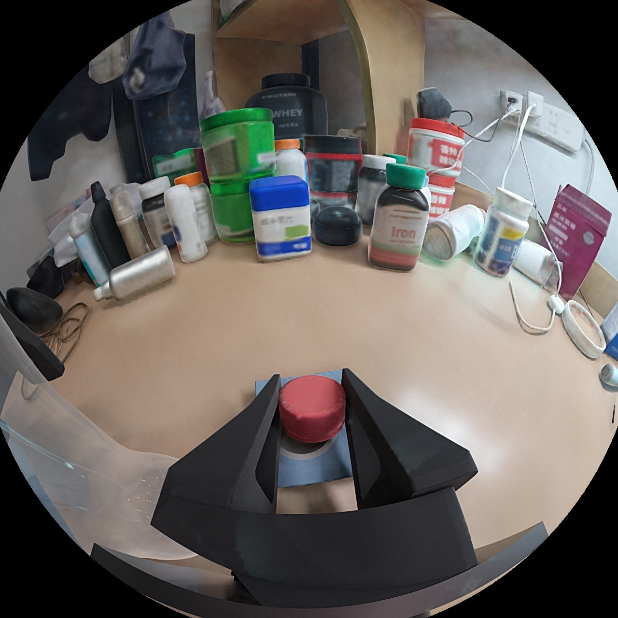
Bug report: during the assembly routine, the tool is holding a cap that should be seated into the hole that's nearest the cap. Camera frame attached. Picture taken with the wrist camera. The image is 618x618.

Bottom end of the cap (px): [312, 418]
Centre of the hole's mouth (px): [301, 425]
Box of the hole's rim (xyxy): [271, 398, 332, 453]
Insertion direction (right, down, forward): [0.03, 0.72, 0.70]
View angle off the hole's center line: 17°
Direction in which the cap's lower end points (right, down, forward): [0.03, 0.95, 0.32]
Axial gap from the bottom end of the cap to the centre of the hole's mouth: 12.1 mm
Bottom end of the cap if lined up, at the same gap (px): [300, 418]
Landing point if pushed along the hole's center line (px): [313, 425]
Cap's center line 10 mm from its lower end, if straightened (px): [312, 412]

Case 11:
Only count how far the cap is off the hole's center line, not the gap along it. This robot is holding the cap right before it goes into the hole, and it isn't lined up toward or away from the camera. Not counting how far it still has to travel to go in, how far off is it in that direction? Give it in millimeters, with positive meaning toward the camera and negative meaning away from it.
+1.2 mm

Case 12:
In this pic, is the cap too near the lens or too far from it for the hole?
Too near

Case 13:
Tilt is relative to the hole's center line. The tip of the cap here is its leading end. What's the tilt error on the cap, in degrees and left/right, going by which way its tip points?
3° left

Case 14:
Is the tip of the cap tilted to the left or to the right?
The tip is tilted to the left.

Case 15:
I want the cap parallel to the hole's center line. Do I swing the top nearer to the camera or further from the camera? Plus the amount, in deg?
26° nearer
